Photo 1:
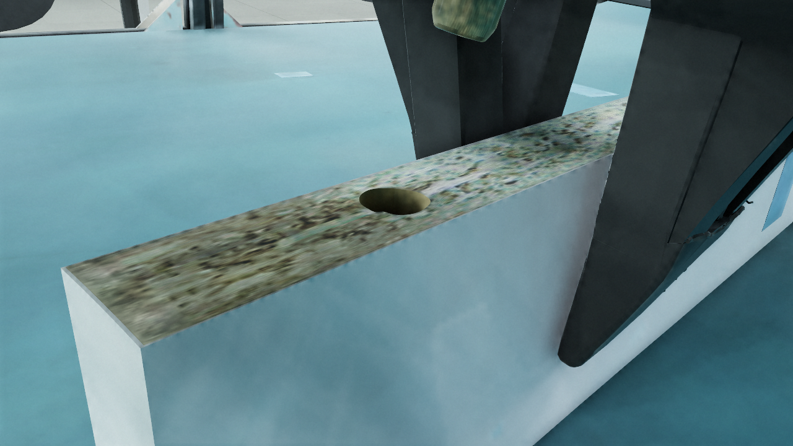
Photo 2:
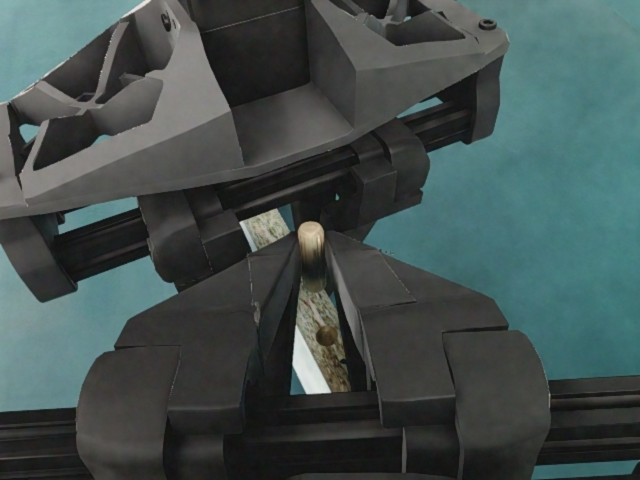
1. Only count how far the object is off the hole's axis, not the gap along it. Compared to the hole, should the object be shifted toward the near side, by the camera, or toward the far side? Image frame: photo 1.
Toward the near side, 6 mm.

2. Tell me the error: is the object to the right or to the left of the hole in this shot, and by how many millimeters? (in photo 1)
To the right, 6 millimeters

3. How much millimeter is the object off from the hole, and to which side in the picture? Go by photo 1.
6 mm to the right

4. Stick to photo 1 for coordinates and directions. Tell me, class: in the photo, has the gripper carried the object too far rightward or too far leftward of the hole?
It has carried it too far rightward.

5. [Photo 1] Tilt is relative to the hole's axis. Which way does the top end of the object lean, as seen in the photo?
Right

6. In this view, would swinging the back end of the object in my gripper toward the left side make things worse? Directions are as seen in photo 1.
No

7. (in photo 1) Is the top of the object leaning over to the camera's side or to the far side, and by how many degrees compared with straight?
To the far side, 7 degrees.

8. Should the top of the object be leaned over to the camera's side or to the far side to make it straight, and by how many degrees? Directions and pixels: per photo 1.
To the camera's side, 7 degrees.
